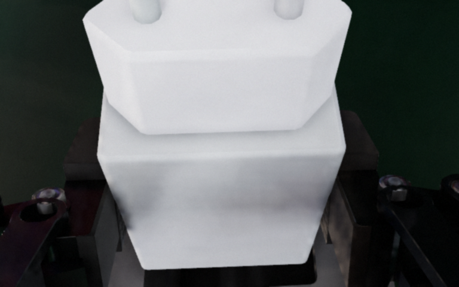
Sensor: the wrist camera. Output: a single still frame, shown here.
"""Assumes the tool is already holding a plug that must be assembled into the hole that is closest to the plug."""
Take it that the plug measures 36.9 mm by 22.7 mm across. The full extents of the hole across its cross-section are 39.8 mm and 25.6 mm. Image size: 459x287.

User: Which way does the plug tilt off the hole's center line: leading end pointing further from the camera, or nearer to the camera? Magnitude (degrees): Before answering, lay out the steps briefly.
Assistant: Leading end at (223, 220)
50 mm back along its center line: (219, 89)
If it were straight, that would be at (172, 88)
The difference has a component of 14.9 px nearer to the camera
At about 5.0 px/mm, that's 14.9 / 5.0 = 3.0 mm
Its rear end leans asin(3.0 / 50) = 3° that way, so its leading end points further from the camera
Answer: Further, 3°
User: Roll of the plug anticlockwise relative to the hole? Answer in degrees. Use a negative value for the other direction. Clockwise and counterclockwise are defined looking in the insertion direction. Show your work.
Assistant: Across its leading end, its midline runs from (143, 223) to (302, 217)
Matched to the hole, that would run from (143, 221) to (302, 220)
So it's rolled about 2° anticlockwise
Answer: 2
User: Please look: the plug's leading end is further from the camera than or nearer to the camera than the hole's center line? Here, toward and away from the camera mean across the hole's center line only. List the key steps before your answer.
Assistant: Leading end at (223, 220), hole at (228, 235)
Gap along the axis ≈ 4.7 mm
Pushed straight in, it lands at (226, 228)
Its miss has a component of 7.1 px further from the camera
Scale that way ≈ 3.86 px/mm
Offset = 7.1 / 3.86 = 1.8 mm
Answer: Further
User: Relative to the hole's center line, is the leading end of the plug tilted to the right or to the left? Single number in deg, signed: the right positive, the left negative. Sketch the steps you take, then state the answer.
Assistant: Leading end at (223, 220)
50 mm back along its center line: (219, 89)
If it were straight, that would be at (172, 88)
The difference has a component of 43.8 px to the right
At about 6.44 px/mm, that's 43.8 / 6.44 = 6.8 mm
Its rear end leans asin(6.8 / 50) = 8° that way, so its leading end points to the left
Answer: -8
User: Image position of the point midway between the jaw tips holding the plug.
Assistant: (221, 163)
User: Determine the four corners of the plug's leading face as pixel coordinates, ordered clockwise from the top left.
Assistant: (145, 180), (297, 174), (307, 265), (141, 271)
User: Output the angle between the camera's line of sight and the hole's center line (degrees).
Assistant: 24°
